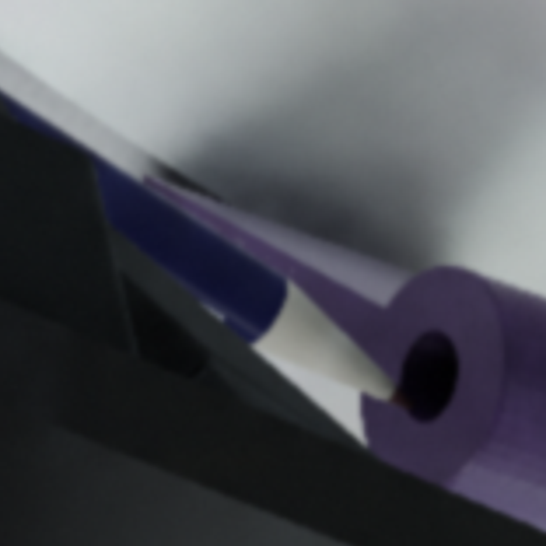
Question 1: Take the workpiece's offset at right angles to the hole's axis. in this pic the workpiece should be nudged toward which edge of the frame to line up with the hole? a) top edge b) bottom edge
a
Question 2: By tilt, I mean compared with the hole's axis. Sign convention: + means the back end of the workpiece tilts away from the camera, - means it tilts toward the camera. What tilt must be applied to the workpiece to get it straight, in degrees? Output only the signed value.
-9
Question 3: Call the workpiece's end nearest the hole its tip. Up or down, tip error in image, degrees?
Down 14°
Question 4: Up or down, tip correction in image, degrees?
Up 14°
